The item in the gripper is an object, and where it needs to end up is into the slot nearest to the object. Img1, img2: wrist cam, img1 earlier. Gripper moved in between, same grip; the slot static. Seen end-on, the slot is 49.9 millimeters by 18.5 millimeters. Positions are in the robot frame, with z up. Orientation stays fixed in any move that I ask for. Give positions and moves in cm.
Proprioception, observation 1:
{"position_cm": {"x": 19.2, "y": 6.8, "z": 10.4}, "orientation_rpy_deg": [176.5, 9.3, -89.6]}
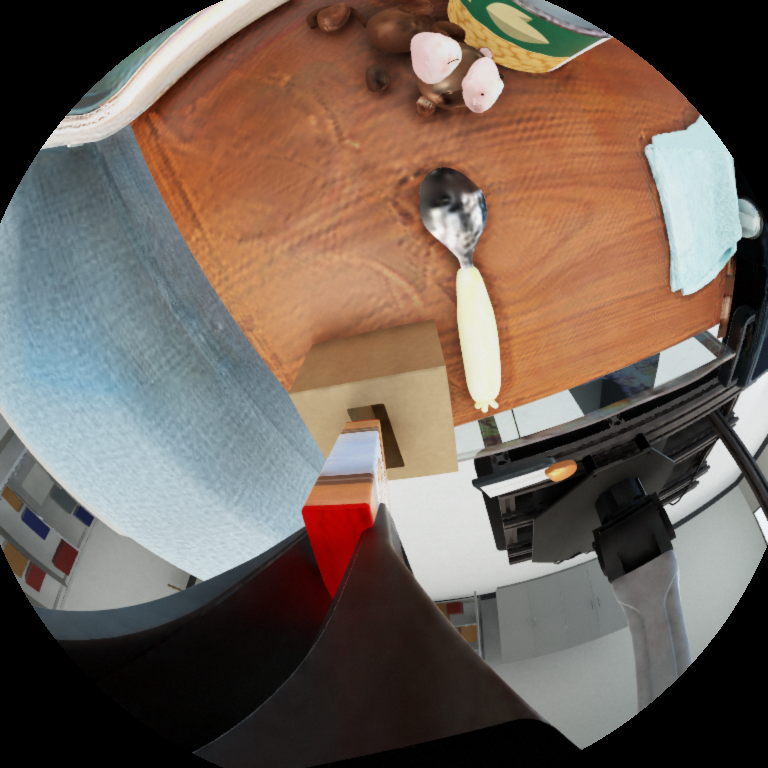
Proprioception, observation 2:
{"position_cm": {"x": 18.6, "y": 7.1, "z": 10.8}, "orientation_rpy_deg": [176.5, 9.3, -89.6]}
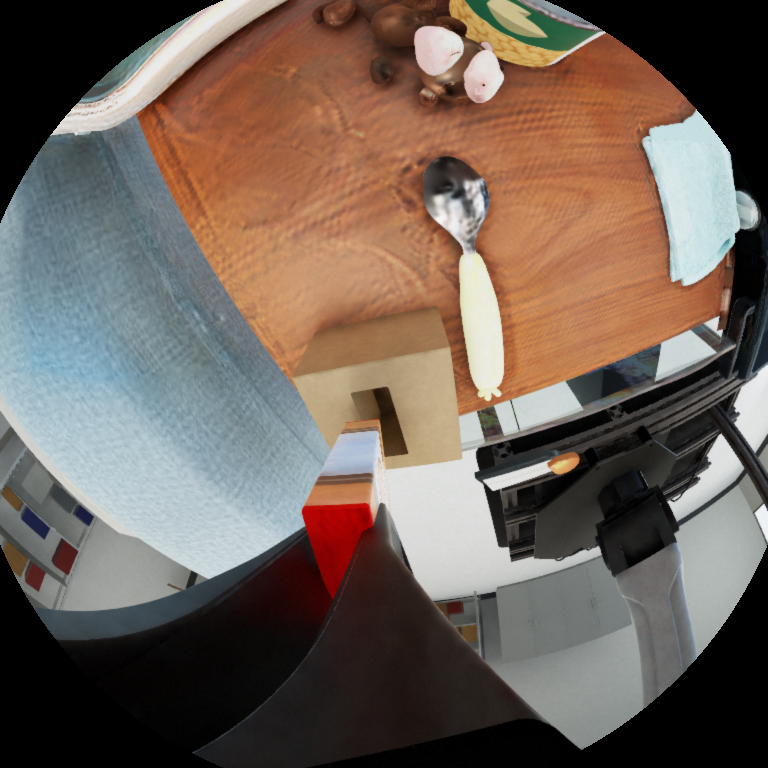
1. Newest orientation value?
[176.5, 9.3, -89.6]
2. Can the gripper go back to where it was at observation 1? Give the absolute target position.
{"x": 19.2, "y": 6.8, "z": 10.4}
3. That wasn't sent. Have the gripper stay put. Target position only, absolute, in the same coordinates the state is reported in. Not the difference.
{"x": 18.6, "y": 7.1, "z": 10.8}
